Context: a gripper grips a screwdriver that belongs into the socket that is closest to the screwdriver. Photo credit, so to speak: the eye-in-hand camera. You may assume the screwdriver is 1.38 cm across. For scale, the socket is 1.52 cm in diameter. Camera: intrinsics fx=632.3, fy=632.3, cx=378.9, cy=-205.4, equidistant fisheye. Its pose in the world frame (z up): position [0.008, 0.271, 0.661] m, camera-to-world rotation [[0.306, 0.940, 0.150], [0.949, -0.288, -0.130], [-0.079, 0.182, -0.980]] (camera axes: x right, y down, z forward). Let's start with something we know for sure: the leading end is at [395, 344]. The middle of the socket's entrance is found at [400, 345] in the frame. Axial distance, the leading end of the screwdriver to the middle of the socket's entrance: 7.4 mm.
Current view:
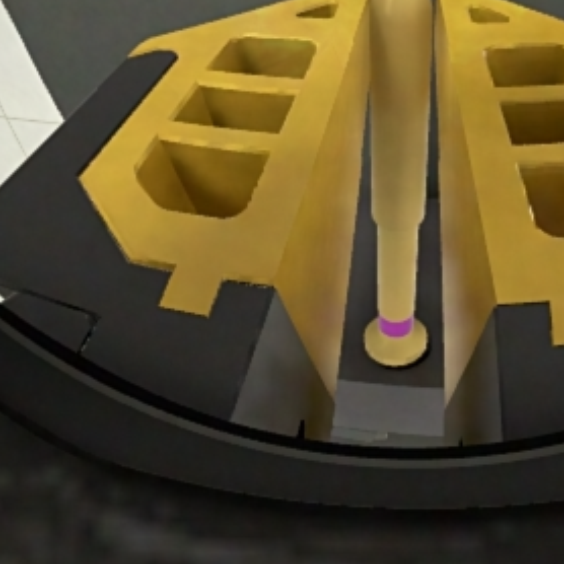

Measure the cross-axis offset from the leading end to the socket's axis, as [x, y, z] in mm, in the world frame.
[0.0, -0.1, -3.9]

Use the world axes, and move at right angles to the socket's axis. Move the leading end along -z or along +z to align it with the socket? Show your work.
Move right ≈ 1.1 mm, along [0.14, 0.94, -0.30]
Move farther from the camera ≈ 3.7 mm, along [-0.04, -0.30, -0.95]
z: 1.1 × -0.3 + 3.7 × -0.95 = -3.8 mm
Answer: -z

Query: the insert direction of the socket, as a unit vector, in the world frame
[0.99, -0.15, 0.00]

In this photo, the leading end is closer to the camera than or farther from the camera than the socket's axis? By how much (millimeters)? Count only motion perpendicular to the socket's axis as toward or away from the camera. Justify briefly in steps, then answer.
Leading end at [395, 344], socket at [400, 345]
Gap along the axis ≈ 7.4 mm
Pushed straight in, it lands at [400, 357]
Its miss has a component of 12.0 px closer to the camera
Scale that way ≈ 3.21 px/mm
Offset = 12.0 / 3.21 = 3.7 mm
Answer: 3.7 mm closer

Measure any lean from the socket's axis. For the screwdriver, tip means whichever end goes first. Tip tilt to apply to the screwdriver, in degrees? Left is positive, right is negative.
-9°

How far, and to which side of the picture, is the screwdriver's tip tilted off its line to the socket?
9° to the left

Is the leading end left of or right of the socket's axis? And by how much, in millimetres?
1.1 mm left

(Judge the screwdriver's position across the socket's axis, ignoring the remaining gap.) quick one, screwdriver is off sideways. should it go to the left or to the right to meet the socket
to the right

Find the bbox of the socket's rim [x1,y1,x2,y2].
[369, 321, 432, 370]

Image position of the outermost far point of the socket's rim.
[393, 322]

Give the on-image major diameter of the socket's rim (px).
63

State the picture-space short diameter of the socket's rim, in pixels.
48

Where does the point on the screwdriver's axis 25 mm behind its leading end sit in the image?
[396, 286]

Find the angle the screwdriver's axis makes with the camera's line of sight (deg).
31

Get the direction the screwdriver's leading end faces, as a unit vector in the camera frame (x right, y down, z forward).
[0.00, 0.99, 0.15]

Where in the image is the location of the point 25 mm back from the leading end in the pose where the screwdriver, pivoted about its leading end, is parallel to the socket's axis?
[377, 288]

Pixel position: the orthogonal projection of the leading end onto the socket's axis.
[396, 331]
